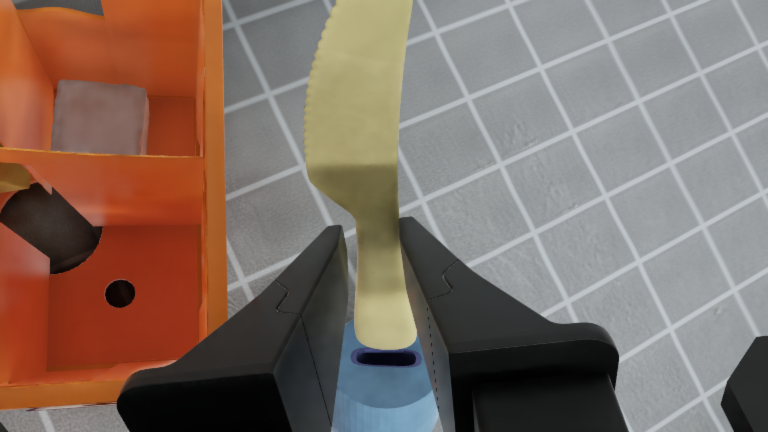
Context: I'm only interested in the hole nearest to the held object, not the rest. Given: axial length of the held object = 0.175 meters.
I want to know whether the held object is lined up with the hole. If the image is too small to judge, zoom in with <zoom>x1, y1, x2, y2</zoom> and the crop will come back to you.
<zoom>250, 150, 510, 410</zoom>
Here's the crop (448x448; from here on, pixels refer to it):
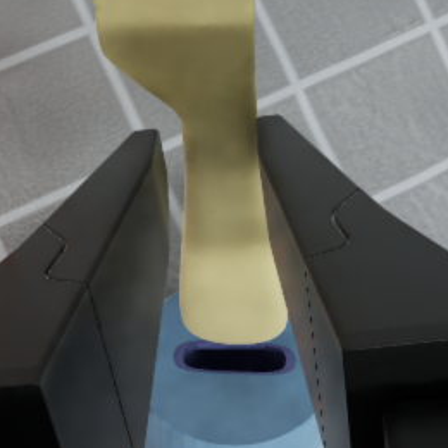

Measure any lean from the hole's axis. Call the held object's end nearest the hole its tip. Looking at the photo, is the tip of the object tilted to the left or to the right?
To the right.

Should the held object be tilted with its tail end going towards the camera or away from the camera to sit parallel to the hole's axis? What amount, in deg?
away, 15°

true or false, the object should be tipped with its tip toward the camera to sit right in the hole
true

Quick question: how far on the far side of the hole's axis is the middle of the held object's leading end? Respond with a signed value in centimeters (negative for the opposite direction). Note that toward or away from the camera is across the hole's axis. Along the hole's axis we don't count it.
-0.47

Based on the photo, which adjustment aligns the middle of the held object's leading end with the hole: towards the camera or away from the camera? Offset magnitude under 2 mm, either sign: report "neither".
away
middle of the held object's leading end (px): [236, 338]
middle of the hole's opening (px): [234, 357]
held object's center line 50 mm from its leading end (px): [225, 237]
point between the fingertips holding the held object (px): [218, 138]
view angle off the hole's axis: 35°
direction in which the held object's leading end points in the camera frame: [0.04, 0.53, 0.85]
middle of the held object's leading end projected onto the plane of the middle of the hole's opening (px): [235, 374]
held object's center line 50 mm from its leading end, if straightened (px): [241, 181]
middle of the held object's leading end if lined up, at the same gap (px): [235, 320]
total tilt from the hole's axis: 15°
